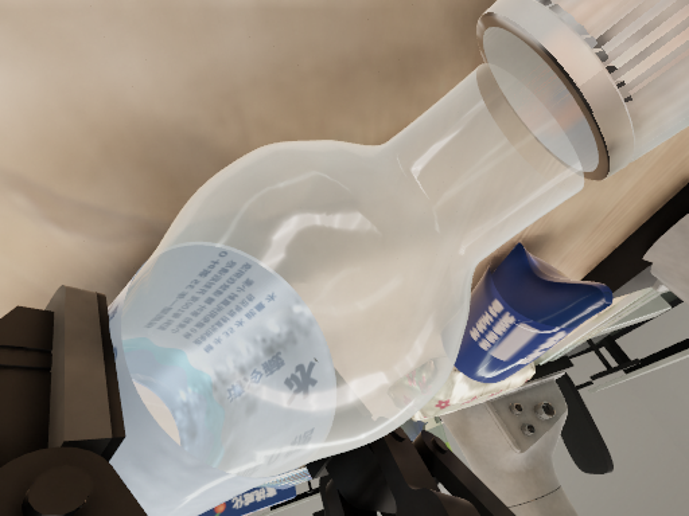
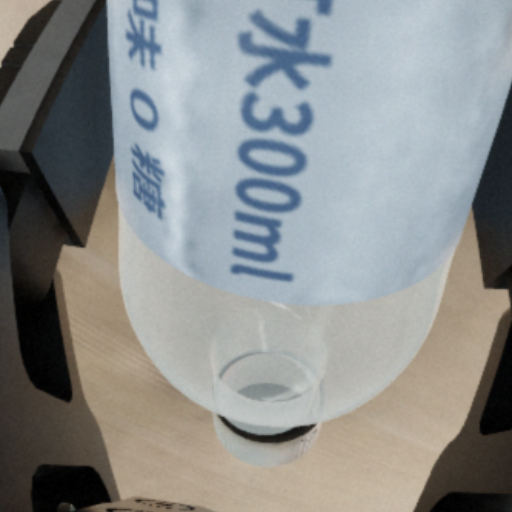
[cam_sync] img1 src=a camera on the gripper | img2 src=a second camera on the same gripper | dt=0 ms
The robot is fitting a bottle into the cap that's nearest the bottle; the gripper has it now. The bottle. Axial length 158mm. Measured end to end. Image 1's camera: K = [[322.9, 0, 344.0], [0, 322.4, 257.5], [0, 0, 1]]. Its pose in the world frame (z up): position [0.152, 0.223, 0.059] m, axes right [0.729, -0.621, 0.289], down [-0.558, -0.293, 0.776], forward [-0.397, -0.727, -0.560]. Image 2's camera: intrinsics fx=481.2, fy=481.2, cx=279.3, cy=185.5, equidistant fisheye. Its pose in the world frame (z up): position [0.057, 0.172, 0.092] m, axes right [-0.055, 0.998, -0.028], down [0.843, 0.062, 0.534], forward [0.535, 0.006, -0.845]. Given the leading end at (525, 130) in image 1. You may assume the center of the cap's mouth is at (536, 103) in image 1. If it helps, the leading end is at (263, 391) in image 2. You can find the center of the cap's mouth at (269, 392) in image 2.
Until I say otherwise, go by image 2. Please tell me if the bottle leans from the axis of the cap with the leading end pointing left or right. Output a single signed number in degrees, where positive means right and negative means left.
-2
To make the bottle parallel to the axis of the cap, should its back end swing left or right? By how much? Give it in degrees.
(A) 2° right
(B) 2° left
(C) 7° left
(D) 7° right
B
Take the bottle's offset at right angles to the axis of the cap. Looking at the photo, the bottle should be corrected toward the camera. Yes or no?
No
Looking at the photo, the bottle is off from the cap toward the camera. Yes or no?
Yes
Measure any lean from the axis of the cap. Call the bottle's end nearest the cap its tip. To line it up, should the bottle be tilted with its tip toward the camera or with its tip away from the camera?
Tilt it 3° with its tip toward the camera.
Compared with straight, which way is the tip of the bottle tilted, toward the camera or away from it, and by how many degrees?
Away from the camera, 3°
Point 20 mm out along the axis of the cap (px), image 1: (431, 185)
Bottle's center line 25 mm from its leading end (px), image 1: (403, 225)
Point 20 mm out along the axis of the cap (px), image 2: (272, 348)
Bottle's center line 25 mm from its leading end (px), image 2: (271, 335)
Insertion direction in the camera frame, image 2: [-0.06, 0.84, 0.54]
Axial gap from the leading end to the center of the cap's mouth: 3.3 mm
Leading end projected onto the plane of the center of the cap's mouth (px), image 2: (263, 398)
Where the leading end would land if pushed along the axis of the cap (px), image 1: (545, 115)
